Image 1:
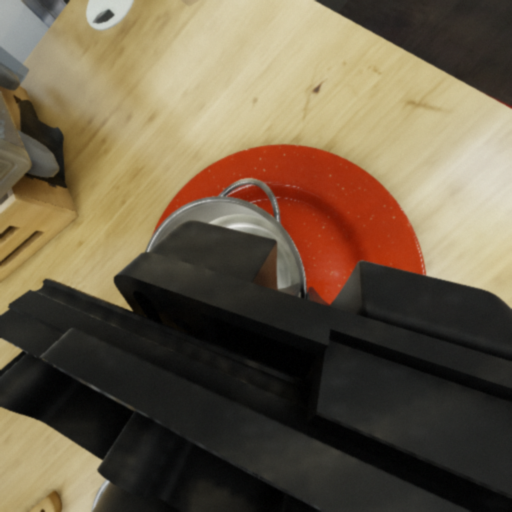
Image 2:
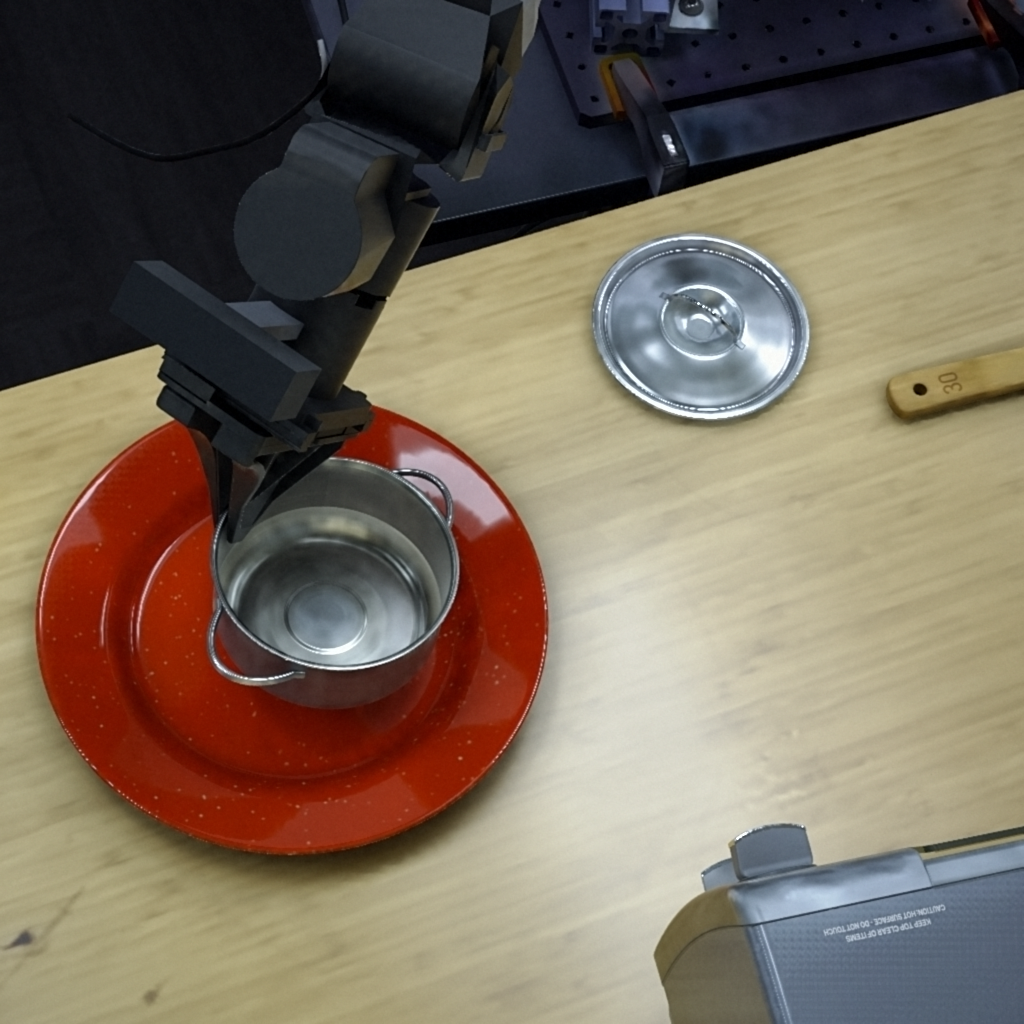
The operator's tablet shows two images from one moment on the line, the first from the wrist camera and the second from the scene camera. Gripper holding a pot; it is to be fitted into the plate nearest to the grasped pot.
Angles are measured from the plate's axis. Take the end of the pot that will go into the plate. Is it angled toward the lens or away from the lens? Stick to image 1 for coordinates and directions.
Toward the lens

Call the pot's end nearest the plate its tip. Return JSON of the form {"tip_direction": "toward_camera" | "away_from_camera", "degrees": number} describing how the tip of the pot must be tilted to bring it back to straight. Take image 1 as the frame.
{"tip_direction": "away_from_camera", "degrees": 2}

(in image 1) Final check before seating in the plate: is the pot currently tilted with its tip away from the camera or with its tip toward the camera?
It is tilted with its tip 2° toward the camera.

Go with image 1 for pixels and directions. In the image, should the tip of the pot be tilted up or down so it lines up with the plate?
down

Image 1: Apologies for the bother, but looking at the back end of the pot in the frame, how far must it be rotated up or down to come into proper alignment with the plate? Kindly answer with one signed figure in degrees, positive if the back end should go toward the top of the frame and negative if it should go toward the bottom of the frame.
+6°

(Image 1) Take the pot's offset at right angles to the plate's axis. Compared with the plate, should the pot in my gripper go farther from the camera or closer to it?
It should go closer to the camera.

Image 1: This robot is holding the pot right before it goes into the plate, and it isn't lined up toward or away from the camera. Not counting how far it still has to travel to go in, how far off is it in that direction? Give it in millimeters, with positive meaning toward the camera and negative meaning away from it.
-17.2 mm
